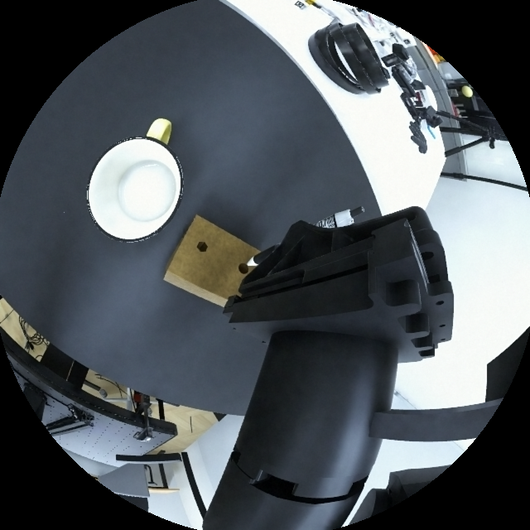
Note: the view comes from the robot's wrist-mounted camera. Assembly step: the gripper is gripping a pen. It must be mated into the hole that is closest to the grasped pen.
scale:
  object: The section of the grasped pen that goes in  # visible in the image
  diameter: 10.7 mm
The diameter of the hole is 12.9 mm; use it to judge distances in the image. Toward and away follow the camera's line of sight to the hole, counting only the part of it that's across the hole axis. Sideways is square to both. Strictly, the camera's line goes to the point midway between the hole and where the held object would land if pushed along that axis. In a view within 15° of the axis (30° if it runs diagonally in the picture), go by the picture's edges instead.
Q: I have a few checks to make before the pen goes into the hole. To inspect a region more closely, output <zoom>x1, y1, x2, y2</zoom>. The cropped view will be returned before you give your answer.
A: <zoom>200, 220, 300, 320</zoom>
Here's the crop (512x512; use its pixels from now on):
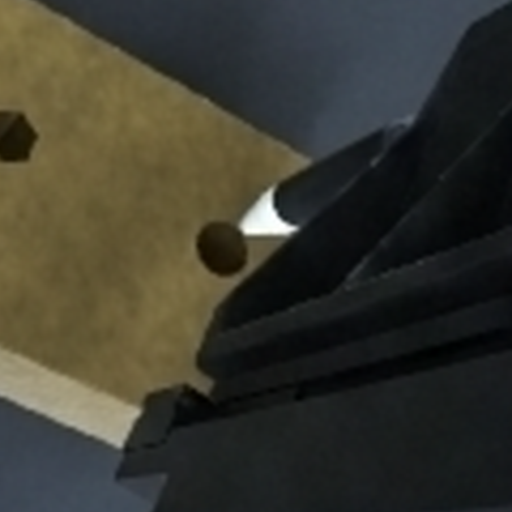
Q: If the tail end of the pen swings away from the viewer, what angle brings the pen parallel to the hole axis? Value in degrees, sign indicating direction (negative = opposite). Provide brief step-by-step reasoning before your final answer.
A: If it were straight, the pen would be seen about 34° from end-on
It's seen about 35° from end-on
Its tail end leans 35 - 34 = 1° away from the viewer, so its leading end points toward the viewer
Final answer: -1
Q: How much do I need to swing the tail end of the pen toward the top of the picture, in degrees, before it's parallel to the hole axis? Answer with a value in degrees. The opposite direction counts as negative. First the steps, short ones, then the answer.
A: Leading end at (247, 226)
30 mm back along its center line: (326, 187)
If it were straight, that would be at (324, 184)
The difference has a component of 3.4 px toward the bottom of the picture
At about 5.13 px/mm, that's 3.4 / 5.13 = 0.7 mm
Its tail end leans asin(0.7 / 30) = 1° that way, so its leading end points toward the top of the picture
Final answer: 1
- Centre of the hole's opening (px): (222, 248)
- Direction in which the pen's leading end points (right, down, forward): [-0.58, 0.25, 0.77]
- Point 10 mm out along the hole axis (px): (244, 237)
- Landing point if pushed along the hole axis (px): (231, 235)
